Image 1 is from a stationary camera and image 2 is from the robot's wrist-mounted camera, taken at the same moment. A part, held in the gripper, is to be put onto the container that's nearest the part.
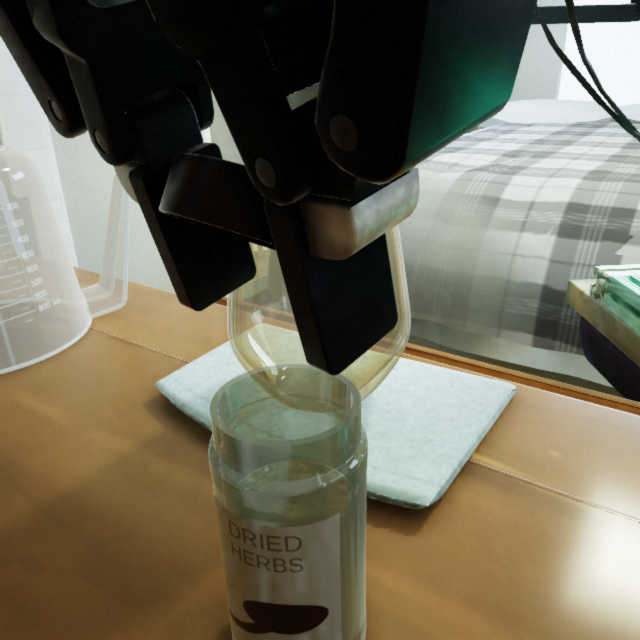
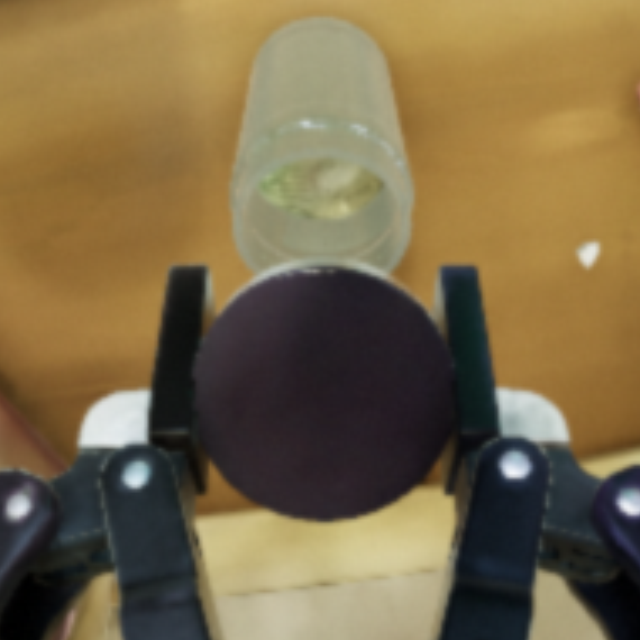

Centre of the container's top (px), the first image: [285, 400]
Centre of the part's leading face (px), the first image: [259, 242]
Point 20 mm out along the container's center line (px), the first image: [281, 329]
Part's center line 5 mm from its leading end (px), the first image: [265, 220]
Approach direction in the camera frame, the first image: [0.03, 0.91, 0.41]
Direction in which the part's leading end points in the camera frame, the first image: [-0.30, 0.95, 0.07]
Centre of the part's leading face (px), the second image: [324, 381]
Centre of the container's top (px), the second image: [321, 228]
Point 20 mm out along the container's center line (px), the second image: [322, 283]
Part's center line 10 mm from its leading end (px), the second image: [324, 397]
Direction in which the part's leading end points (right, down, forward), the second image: [0.02, -0.19, 0.98]
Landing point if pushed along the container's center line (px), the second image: [322, 247]
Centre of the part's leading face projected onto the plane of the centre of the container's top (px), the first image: [271, 408]

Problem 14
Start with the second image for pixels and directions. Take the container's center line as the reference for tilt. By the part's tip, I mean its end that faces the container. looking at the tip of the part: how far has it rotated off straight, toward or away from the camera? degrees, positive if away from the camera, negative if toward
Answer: +27°

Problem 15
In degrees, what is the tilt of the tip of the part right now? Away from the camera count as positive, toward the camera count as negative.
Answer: +27°

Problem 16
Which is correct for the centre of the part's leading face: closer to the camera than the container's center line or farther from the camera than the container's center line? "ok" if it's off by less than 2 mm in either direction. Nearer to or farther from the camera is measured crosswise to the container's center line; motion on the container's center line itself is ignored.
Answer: Farther

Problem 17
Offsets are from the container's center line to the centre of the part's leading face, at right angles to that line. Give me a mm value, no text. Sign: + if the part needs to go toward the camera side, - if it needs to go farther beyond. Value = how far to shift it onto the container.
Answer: 4.9

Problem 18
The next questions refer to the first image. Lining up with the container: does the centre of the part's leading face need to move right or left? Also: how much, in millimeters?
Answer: Right, 3.8 mm

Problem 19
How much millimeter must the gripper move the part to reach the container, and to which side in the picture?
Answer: 3.8 mm to the right
